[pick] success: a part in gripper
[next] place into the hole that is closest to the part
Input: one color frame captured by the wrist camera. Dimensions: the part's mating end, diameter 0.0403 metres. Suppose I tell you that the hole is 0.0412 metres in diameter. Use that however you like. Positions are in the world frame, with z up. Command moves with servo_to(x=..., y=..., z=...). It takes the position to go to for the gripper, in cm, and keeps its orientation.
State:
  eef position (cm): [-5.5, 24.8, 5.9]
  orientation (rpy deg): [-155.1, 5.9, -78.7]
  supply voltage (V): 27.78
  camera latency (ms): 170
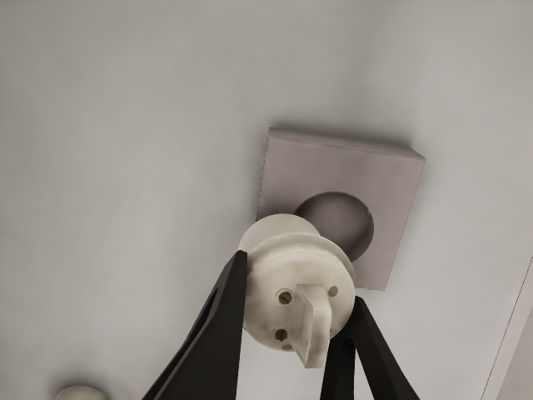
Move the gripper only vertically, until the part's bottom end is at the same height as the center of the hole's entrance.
servo_to(x=-5.5, y=24.8, z=4.9)
